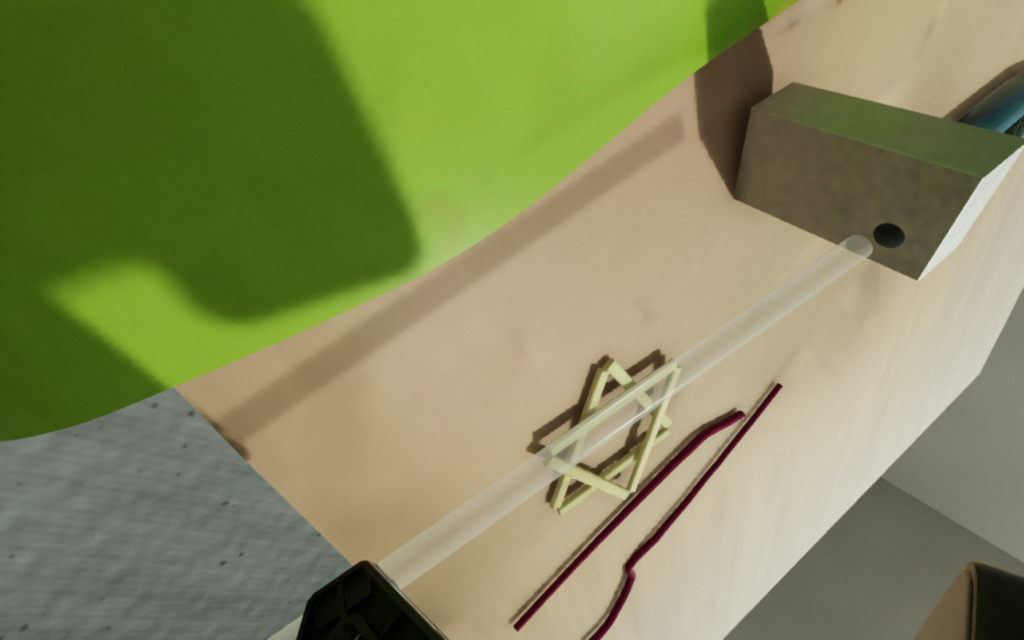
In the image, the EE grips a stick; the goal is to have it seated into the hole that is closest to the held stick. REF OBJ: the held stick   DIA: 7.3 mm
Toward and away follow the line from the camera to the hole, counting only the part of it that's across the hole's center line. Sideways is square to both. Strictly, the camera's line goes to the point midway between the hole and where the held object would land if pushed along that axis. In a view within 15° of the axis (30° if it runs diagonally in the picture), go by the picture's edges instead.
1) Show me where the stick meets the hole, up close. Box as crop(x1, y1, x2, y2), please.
crop(770, 170, 930, 330)
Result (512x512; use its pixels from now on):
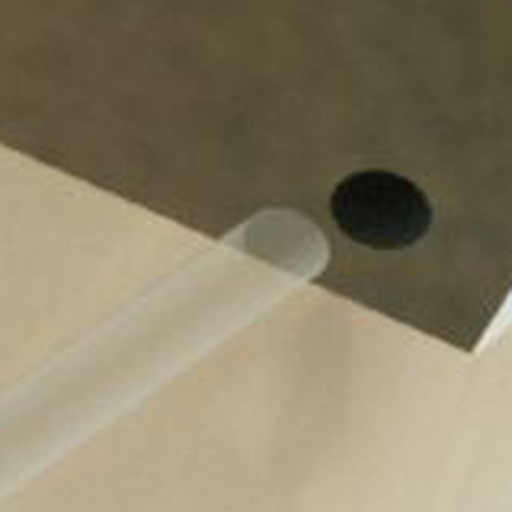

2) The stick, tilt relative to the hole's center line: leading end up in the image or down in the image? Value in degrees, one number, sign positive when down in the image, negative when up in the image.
3

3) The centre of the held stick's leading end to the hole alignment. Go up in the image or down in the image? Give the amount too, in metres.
down, 0.003 m

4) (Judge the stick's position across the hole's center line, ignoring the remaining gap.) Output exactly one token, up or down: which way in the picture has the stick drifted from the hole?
up

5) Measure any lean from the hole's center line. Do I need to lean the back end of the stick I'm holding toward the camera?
Yes.

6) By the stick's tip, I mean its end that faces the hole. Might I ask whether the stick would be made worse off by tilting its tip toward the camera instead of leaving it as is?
Yes

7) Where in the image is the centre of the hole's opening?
[379, 210]

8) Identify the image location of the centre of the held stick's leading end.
[285, 244]

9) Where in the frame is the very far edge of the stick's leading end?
[258, 267]

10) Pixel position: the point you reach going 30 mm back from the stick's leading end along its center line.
[44, 413]

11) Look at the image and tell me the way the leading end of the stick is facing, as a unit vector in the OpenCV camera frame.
[0.83, -0.51, 0.21]

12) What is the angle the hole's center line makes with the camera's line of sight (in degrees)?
39°

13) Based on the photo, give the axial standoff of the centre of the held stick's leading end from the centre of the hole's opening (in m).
0.011 m

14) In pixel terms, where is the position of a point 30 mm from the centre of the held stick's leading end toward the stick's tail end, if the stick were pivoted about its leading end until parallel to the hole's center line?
[67, 419]

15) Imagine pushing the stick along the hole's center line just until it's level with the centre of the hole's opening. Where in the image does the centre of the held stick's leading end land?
[357, 186]
